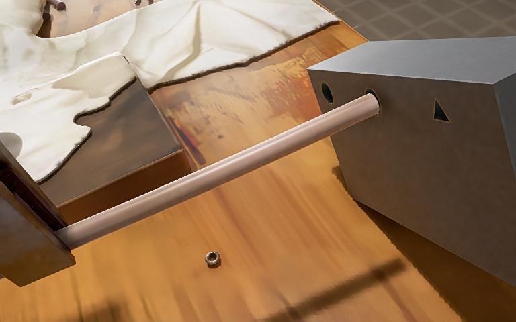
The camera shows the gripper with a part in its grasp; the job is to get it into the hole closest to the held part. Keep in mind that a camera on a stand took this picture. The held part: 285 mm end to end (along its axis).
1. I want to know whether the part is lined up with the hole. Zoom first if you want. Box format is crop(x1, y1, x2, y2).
crop(300, 60, 410, 170)
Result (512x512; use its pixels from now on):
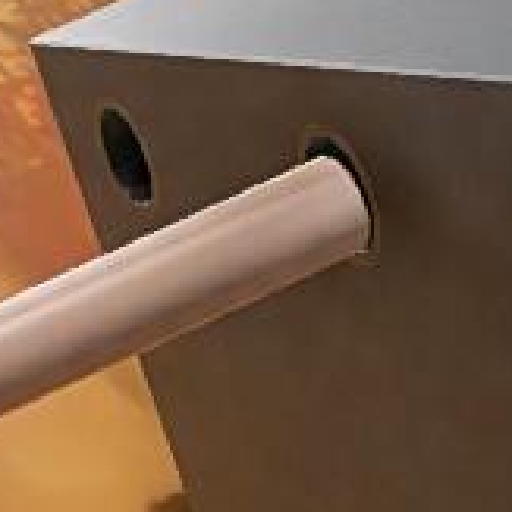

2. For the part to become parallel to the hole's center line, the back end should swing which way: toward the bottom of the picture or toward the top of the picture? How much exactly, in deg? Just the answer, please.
1° down

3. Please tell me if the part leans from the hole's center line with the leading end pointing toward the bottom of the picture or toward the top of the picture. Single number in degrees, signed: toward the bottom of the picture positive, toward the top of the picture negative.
1

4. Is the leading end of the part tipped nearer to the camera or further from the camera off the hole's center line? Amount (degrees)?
3° nearer

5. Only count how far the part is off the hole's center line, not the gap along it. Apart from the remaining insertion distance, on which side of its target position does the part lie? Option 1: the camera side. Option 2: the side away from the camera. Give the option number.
1

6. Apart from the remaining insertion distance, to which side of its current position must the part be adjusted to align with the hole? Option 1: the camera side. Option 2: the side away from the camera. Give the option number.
2
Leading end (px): (346, 201)
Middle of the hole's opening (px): (338, 194)
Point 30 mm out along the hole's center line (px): (56, 325)
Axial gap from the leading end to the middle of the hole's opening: 3.9 mm
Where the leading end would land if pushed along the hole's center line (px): (383, 184)
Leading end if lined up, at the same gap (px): (303, 211)
